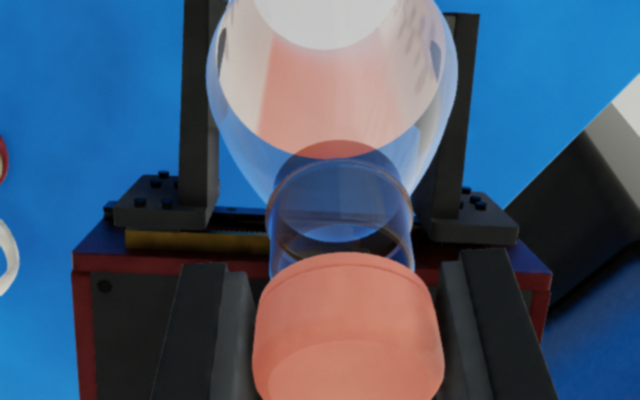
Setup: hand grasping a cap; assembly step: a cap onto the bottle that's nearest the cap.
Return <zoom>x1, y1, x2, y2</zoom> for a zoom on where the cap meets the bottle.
<zoom>260, 130, 530, 400</zoom>
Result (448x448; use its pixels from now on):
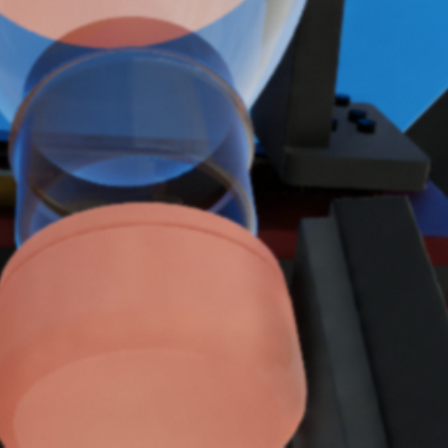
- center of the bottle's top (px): [136, 237]
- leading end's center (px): [141, 296]
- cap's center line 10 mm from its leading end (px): [144, 380]
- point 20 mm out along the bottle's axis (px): [146, 400]
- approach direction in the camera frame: [-0.02, -0.62, 0.78]
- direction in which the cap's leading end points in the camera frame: [0.00, -0.66, 0.75]
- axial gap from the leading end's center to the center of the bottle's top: 0.005 m
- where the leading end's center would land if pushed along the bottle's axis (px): [138, 261]
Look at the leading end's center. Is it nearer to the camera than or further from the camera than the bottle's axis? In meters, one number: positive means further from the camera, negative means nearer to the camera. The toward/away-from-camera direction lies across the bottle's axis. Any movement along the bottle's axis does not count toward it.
0.004
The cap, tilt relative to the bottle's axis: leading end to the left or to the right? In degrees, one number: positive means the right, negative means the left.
1
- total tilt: 3 degrees
